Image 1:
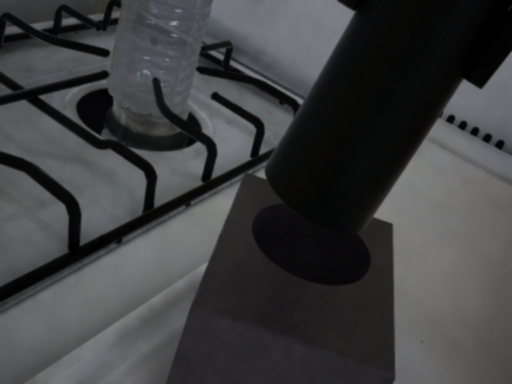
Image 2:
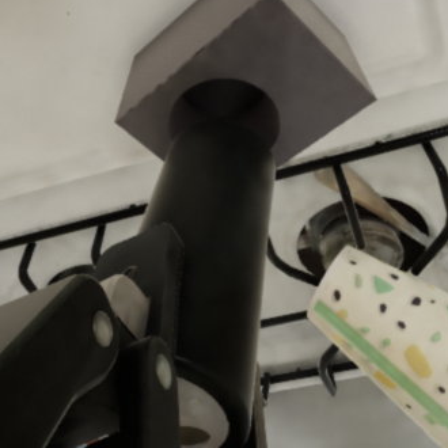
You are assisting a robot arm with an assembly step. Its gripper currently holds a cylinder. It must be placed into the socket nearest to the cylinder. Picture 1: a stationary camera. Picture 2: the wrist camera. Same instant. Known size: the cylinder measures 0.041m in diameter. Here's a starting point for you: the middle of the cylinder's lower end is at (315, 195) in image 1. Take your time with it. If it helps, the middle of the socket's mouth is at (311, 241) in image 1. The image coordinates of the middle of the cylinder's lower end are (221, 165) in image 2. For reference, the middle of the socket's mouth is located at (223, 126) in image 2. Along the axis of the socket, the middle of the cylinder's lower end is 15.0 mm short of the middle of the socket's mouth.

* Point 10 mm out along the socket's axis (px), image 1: (321, 219)
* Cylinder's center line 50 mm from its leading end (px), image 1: (393, 72)
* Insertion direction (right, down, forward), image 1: [-0.28, 0.80, 0.53]
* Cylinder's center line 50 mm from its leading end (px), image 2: (195, 266)
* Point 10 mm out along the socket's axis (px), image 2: (224, 141)
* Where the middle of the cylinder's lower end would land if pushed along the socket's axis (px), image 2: (220, 140)
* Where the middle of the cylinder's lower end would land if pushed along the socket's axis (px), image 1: (302, 228)

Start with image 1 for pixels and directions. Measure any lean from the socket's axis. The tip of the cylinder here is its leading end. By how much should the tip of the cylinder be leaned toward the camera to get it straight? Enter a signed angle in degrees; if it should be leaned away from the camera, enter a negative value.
-5°

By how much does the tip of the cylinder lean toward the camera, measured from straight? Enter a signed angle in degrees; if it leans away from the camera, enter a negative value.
5°

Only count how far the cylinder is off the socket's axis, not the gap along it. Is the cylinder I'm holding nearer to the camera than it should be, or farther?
It's farther than it should be.

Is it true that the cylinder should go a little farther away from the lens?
No

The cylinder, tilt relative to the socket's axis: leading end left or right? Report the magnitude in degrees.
Left, 9°

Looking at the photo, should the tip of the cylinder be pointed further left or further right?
It should be pointed further right.
